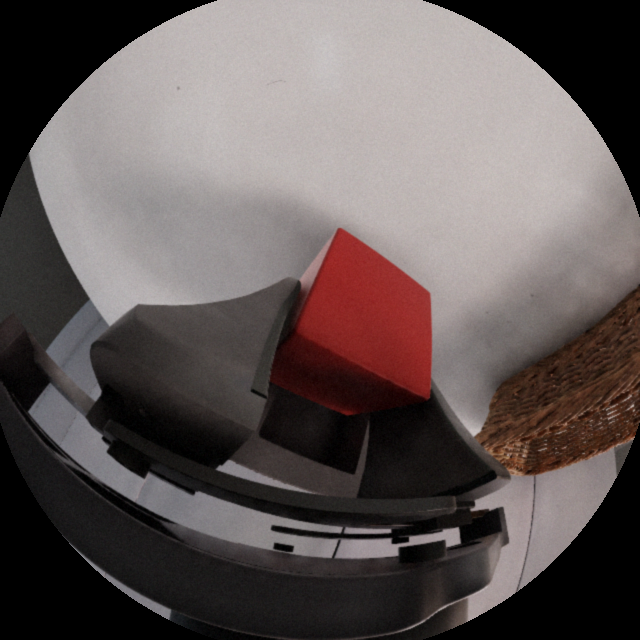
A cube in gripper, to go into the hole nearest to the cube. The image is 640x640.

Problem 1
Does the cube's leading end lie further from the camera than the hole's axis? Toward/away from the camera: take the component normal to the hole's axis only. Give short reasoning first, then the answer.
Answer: Leading end at (318, 351), hole at (327, 409)
Gap along the axis ≈ 5.3 mm
Pushed straight in, it lands at (313, 355)
Its miss has a component of 14.6 px further from the camera
Scale that way ≈ 1.68 px/mm
Offset = 14.6 / 1.68 = 8.7 mm
Answer: Yes
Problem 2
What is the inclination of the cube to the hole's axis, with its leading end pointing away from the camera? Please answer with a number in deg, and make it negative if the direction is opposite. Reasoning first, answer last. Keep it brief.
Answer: Leading end at (318, 351)
30 mm back along its center line: (352, 327)
If it were straight, that would be at (354, 322)
The difference has a component of 3.9 px nearer to the camera
At about 1.71 px/mm, that's 3.9 / 1.71 = 2.3 mm
Its back end leans asin(2.3 / 30) = 4° that way, so its leading end points further from the camera
Answer: 4
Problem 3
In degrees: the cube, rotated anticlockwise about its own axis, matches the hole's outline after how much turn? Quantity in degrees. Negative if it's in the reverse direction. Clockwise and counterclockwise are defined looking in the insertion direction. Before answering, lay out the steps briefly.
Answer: Across its leading end, its midline runs from (273, 327) to (358, 371)
Matched to the hole, that would run from (275, 324) to (357, 374)
So it's rolled about 4° anticlockwise
Answer: -4
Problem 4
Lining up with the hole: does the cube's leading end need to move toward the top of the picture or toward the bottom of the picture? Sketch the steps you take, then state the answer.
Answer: Leading end at (318, 351), hole at (327, 409)
Gap along the axis ≈ 5.3 mm
Pushed straight in, it lands at (313, 355)
Its miss has a component of 54.5 px toward the top of the picture
Scale that way ≈ 2.01 px/mm
Offset = 54.5 / 2.01 = 27.1 mm
Answer: Down
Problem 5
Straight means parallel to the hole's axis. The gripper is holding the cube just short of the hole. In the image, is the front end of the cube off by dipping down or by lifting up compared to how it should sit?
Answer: up
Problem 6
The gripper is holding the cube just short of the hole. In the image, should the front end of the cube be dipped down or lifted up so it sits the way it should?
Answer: down
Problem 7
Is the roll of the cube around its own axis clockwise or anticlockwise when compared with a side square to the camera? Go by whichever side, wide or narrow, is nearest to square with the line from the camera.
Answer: Anticlockwise
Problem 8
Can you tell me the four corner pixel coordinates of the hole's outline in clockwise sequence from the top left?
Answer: (300, 341), (375, 387), (354, 475), (257, 436)
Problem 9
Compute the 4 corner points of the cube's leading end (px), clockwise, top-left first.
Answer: (291, 290), (366, 333), (347, 416), (251, 374)
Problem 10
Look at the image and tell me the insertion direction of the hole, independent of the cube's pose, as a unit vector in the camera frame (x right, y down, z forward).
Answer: [-0.49, 0.48, 0.73]
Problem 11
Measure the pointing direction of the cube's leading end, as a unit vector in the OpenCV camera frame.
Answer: [-0.45, 0.42, 0.79]
